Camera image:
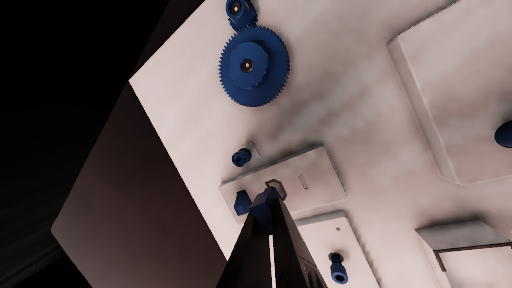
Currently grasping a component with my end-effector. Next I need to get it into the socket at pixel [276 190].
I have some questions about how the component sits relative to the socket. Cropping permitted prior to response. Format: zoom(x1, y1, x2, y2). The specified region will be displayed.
zoom(210, 130, 320, 240)
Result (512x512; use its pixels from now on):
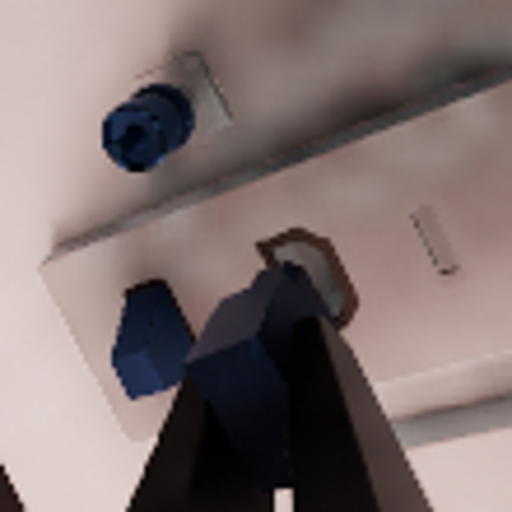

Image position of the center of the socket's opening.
(311, 281)

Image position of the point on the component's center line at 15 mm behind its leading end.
(280, 363)

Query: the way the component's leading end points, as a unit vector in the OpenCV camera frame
[0.32, -0.23, 0.92]

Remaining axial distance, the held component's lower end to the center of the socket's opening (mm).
28.4 mm

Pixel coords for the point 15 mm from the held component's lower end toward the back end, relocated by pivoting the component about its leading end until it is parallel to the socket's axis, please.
(282, 362)

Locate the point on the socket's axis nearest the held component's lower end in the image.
(281, 366)

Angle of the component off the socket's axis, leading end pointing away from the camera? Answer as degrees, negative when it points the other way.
-1.0

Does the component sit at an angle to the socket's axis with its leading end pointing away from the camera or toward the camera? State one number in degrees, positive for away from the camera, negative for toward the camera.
-1.0

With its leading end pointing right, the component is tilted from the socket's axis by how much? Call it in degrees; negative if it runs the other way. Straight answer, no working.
0.9

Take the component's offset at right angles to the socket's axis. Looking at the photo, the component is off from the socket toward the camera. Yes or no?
Yes

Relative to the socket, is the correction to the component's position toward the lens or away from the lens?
Away from the lens
